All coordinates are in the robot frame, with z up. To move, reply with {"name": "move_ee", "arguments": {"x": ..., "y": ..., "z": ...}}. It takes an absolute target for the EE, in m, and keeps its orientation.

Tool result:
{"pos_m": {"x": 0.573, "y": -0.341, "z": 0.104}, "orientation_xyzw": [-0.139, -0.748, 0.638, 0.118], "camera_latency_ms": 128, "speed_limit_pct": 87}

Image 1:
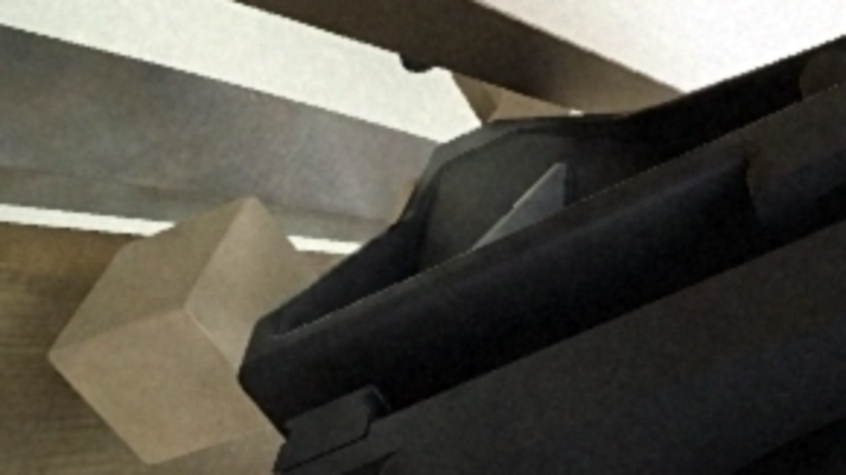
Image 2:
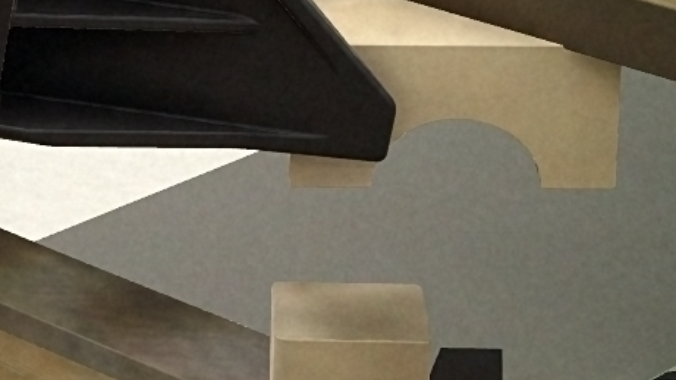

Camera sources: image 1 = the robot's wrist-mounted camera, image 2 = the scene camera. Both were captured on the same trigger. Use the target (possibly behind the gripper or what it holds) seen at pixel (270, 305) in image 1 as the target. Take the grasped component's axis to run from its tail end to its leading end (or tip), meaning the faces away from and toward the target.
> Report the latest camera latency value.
128 ms
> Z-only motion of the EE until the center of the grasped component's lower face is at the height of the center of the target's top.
{"name": "move_ee", "arguments": {"x": 0.573, "y": -0.341, "z": 0.071}}
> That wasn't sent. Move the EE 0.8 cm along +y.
{"name": "move_ee", "arguments": {"x": 0.573, "y": -0.333, "z": 0.104}}
